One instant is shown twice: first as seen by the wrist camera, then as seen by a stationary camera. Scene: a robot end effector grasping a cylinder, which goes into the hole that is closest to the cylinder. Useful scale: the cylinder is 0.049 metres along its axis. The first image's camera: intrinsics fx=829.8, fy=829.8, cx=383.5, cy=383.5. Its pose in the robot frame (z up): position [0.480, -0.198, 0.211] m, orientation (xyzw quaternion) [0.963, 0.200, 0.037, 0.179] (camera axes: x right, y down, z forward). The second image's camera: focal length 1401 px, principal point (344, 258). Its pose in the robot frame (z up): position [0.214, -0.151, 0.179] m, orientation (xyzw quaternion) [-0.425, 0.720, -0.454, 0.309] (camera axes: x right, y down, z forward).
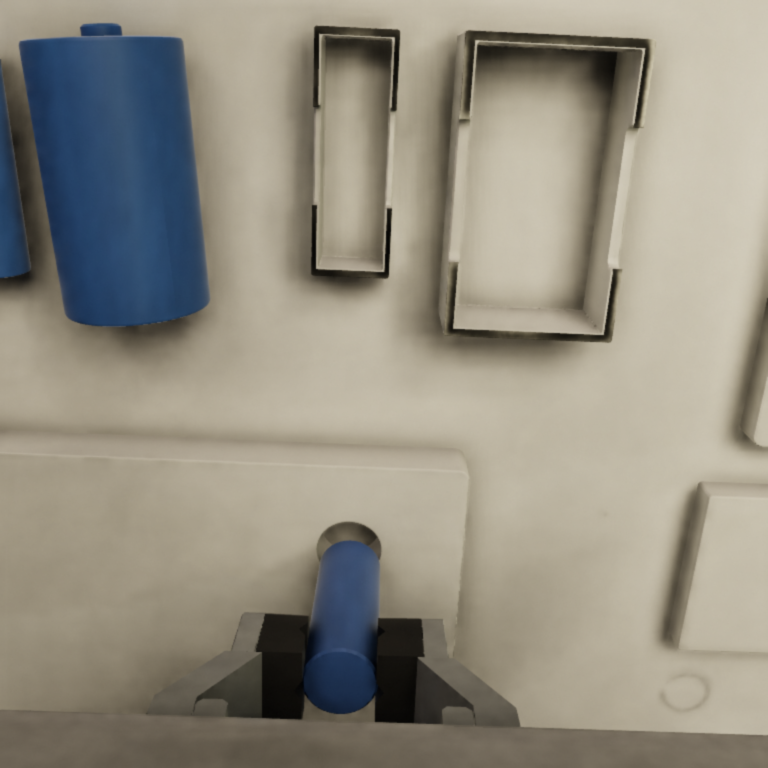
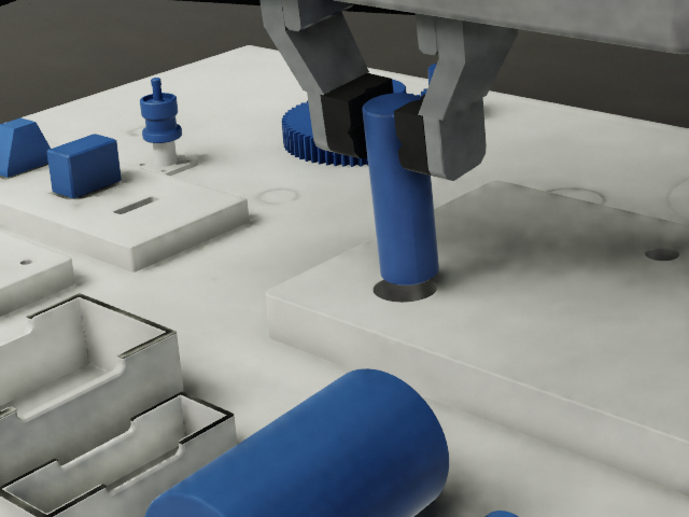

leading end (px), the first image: (349, 567)
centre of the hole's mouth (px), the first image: (348, 550)
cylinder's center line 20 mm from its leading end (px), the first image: (346, 607)
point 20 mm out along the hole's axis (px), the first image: (345, 595)
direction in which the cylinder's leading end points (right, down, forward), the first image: [0.00, -0.28, 0.96]
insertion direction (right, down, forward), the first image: [0.00, -0.36, 0.93]
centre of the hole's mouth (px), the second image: (405, 287)
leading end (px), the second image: (409, 271)
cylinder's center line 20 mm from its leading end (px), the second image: (403, 205)
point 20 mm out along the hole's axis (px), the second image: (402, 219)
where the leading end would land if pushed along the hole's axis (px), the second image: (410, 283)
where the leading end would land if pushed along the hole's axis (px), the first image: (350, 559)

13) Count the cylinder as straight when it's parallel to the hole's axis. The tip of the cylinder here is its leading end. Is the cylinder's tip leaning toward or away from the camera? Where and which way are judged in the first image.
It's leaning away from the camera.

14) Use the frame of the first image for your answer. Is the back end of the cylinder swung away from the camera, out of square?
No

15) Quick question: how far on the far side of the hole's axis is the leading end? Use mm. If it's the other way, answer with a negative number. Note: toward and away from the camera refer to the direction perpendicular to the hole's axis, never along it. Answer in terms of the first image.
2.7

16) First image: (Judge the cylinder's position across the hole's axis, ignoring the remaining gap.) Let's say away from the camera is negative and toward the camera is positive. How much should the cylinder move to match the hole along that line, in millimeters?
+2.7 mm
